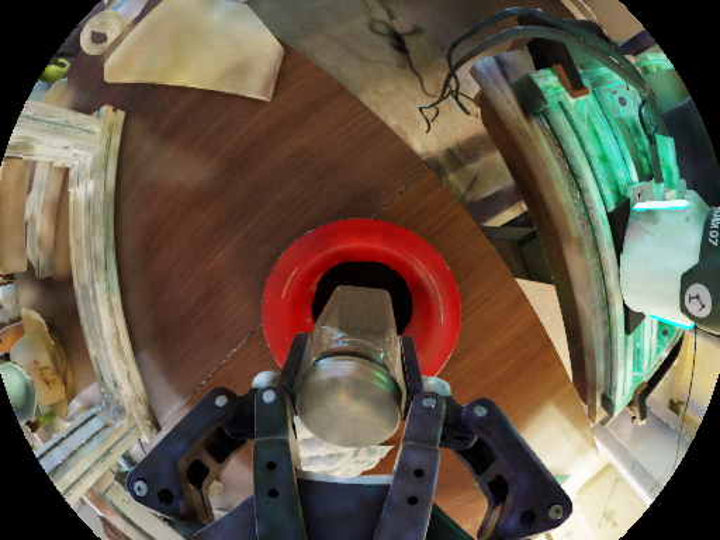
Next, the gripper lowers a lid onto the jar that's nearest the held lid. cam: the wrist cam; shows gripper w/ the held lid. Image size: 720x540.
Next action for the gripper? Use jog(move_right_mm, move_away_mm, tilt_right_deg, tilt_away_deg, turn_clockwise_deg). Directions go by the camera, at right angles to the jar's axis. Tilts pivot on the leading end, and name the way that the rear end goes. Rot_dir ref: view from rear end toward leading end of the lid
jog(-0.5, -0.3, 0, -6, 0)

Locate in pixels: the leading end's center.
(351, 398)

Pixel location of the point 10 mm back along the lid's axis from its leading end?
(349, 414)

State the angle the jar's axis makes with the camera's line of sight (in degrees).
36

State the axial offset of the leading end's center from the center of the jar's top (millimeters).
4.3

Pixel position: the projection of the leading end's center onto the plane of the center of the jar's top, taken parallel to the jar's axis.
(351, 392)
